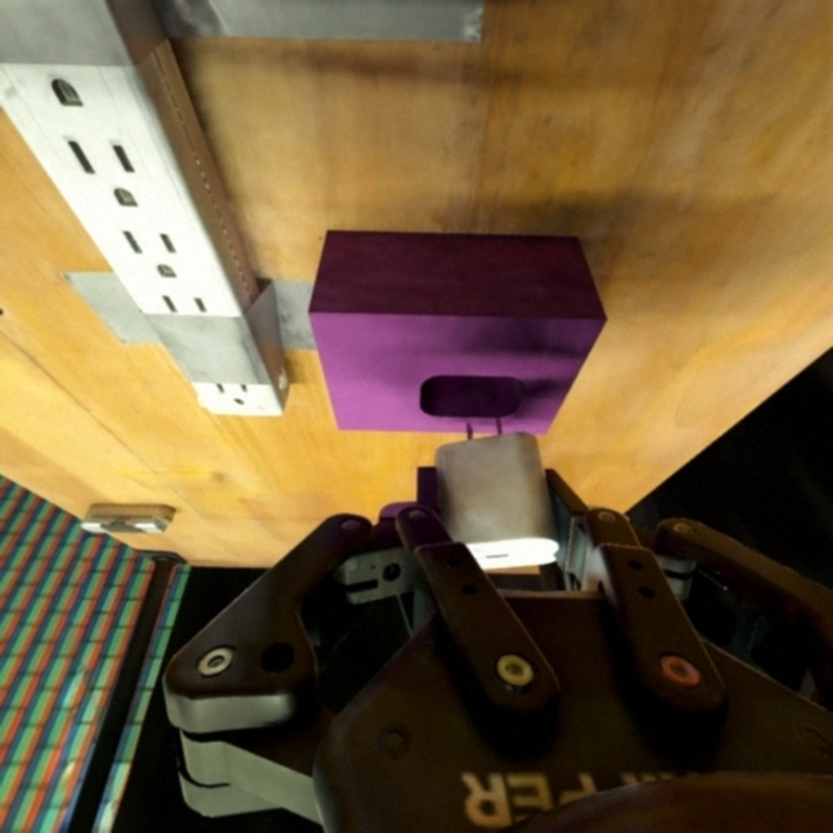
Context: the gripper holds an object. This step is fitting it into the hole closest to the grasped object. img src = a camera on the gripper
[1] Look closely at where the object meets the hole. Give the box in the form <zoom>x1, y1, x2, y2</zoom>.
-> <zoom>350, 330, 610, 590</zoom>
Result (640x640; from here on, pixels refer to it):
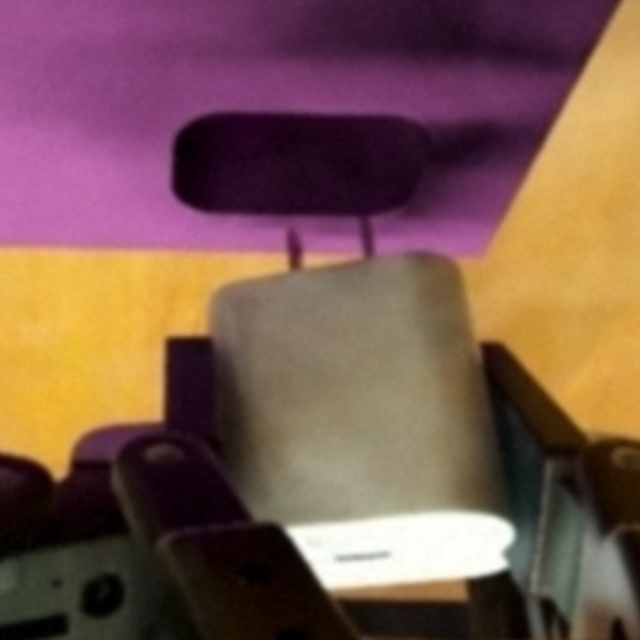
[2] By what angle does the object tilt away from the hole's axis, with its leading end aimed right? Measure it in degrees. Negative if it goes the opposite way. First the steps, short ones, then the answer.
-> Leading end at x=329, y=228
50 mm back along its center line: x=357, y=505
If it were straight, that would be at x=356, y=510
The difference has a component of 1.3 px right
At about 6.9 px/mm, that's 1.3 / 6.9 = 0.2 mm
Its rear end leans asin(0.2 / 50) = 0° that way
Answer: 0
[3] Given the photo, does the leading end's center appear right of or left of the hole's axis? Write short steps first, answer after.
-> Leading end at x=329, y=228, hole at x=298, y=168
Gap along the axis ≈ 12.2 mm
Pushed straight in, it lands at x=324, y=172
Its miss has a component of 25.6 px right
Scale that way ≈ 5.56 px/mm
Offset = 25.6 / 5.56 = 4.6 mm
Answer: right
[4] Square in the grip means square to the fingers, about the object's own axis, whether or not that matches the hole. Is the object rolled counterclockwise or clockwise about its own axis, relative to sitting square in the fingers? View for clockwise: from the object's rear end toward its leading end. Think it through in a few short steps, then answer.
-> Across its leading end, its midline runs from x=289, y=235 to x=369, y=221
Square in the fingers, that would run from x=289, y=227 to x=369, y=229
So it's rolled about 20° counterclockwise
Answer: counterclockwise
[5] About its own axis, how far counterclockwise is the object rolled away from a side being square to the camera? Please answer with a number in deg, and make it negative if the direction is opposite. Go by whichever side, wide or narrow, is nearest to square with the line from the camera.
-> +8
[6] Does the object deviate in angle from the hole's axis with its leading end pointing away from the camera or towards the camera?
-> away
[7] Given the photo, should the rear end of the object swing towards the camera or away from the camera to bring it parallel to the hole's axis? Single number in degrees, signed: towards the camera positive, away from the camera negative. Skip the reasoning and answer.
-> -2
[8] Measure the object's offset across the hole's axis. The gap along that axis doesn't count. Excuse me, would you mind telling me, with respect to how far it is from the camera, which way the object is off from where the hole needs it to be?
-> Too far from the camera
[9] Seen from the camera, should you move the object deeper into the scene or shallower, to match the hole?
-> Shallower
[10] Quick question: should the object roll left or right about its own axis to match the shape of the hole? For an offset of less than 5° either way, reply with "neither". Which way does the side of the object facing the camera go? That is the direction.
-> right
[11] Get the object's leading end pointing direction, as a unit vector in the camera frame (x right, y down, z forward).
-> [0.02, -0.81, 0.59]
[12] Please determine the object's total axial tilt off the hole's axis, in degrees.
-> 2°
